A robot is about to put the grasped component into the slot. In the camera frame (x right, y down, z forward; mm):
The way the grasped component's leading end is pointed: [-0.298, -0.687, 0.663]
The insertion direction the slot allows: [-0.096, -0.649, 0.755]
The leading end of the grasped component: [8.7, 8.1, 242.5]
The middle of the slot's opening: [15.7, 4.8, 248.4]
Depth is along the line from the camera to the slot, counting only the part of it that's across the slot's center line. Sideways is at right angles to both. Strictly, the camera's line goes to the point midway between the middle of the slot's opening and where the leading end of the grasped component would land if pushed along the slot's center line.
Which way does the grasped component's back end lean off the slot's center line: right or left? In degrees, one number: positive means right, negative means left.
11

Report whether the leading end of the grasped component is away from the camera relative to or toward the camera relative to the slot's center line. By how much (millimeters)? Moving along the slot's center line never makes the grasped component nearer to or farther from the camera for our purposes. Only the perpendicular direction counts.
toward, 2.7 mm

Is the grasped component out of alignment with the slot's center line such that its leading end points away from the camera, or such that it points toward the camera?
toward

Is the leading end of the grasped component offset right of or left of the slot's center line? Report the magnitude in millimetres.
left, 7.2 mm
